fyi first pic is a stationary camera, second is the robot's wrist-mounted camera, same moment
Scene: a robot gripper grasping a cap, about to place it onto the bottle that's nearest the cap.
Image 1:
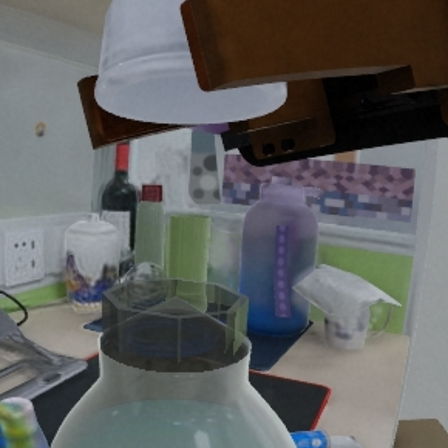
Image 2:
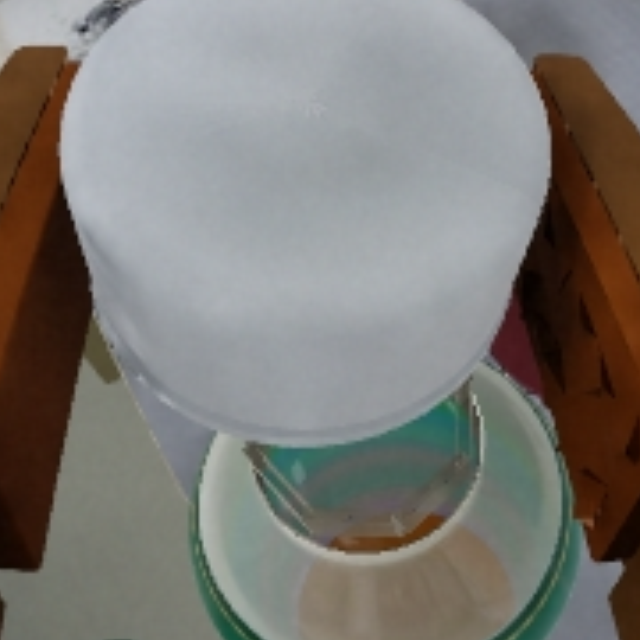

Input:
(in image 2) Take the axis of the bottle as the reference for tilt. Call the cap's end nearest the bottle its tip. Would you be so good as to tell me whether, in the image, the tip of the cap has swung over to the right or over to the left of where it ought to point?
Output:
It has swung 8° over to the left.
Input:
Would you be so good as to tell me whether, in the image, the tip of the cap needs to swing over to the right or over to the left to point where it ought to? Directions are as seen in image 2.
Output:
It needs to swing 8° over to the right.
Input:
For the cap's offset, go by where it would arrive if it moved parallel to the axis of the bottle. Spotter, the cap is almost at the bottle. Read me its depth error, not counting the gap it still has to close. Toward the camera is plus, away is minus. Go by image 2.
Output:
-0.9 mm
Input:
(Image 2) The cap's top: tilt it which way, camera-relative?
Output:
Away from the camera.
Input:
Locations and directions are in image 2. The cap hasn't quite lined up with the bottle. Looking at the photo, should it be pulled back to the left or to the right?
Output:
It should be pulled back to the right.
